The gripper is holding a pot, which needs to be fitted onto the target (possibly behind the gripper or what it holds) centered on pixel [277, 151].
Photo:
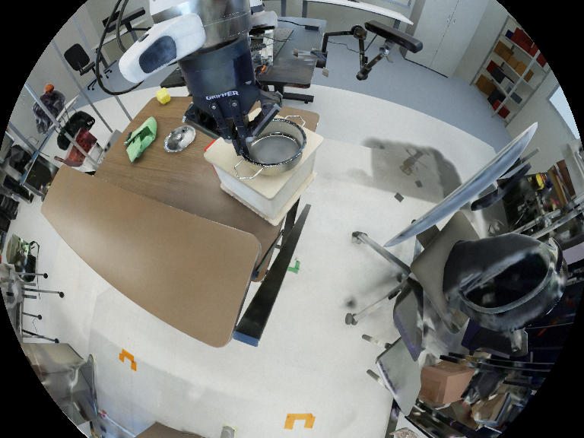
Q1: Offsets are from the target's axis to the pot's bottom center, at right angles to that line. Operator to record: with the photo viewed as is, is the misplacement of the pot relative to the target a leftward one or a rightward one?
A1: Leftward
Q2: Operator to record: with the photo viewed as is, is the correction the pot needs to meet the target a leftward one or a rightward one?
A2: Rightward
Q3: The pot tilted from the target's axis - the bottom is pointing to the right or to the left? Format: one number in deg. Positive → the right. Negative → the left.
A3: +3
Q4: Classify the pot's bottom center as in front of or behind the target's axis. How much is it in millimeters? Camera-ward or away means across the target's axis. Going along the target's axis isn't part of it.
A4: 5.7 mm in front
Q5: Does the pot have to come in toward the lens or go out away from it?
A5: out
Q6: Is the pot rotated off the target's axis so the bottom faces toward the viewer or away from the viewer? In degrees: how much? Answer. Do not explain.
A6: 2 deg toward
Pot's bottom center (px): (274, 153)
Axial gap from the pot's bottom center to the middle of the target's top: 3.1 mm
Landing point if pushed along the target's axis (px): (274, 154)
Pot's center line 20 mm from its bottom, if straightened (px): (273, 144)
